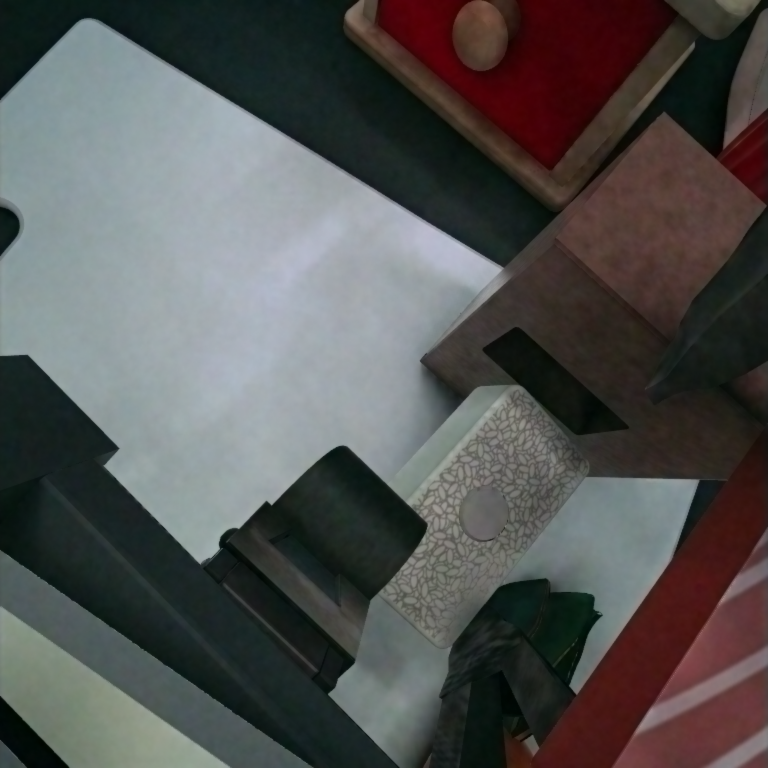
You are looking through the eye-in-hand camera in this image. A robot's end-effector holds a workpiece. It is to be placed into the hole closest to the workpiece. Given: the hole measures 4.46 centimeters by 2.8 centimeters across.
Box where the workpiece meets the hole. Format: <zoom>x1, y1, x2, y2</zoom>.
<zoom>300, 250, 730, 680</zoom>
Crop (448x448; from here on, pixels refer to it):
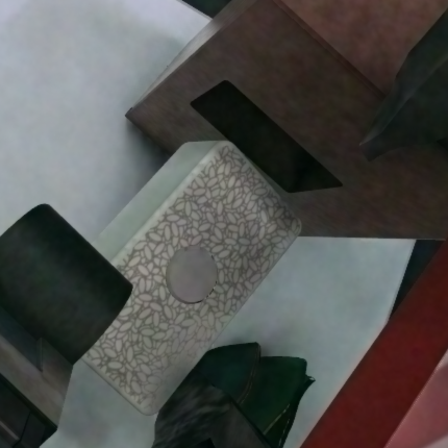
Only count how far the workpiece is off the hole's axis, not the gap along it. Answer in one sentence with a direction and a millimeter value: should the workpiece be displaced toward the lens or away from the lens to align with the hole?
It should be displaced 10 mm toward the lens.
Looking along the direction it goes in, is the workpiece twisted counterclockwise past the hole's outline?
No.
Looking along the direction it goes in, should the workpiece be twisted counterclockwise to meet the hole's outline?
Yes.
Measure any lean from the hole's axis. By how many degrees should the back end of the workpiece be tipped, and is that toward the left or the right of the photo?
2°, toward the right.
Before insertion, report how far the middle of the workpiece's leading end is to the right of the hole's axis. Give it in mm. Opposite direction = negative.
3
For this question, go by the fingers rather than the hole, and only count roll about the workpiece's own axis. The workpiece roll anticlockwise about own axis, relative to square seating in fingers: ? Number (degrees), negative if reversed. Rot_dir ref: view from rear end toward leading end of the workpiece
-11
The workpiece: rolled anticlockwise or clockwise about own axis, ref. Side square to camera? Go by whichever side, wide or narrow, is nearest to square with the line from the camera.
Clockwise
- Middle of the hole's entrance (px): [259, 141]
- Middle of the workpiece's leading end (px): [245, 179]
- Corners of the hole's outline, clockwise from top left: [188, 103], [226, 78], [345, 186], [287, 193]
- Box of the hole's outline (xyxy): [188, 78, 345, 193]
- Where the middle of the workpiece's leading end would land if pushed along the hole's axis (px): [261, 158]
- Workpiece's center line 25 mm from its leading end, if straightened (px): [199, 240]
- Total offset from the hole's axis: 10 mm
